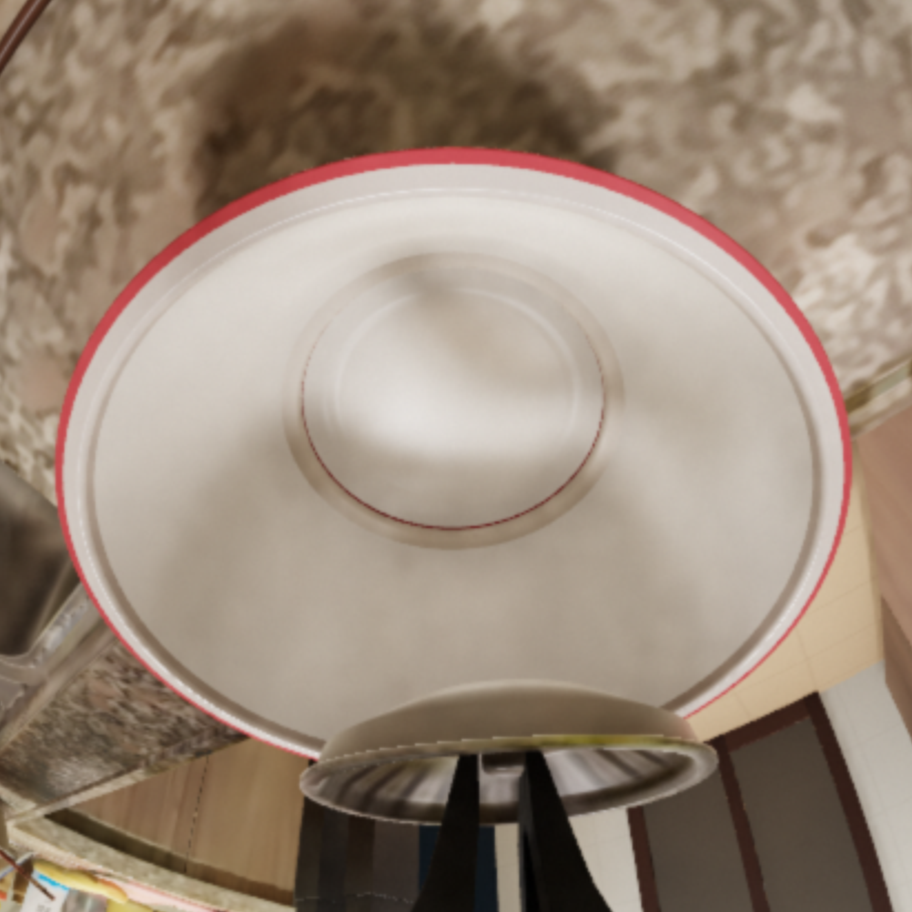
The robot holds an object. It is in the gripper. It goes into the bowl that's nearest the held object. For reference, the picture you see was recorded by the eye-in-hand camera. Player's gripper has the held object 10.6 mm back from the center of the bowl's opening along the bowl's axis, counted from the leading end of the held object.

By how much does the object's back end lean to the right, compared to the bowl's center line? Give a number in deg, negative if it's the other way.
-0.7
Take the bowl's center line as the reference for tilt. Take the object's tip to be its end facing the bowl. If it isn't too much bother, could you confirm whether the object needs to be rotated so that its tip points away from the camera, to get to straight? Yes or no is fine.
Yes
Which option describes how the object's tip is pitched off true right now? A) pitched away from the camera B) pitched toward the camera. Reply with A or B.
B
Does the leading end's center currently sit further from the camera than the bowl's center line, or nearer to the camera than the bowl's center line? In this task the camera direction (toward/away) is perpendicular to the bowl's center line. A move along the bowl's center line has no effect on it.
further
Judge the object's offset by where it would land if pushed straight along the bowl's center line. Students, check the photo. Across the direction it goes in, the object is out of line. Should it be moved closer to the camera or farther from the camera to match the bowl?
Closer
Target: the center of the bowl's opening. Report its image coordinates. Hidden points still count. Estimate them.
(454, 605)
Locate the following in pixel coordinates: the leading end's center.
(506, 719)
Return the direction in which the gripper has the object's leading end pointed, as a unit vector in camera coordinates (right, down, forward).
[-0.02, -0.79, 0.61]
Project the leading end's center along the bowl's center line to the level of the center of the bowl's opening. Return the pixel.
(503, 678)
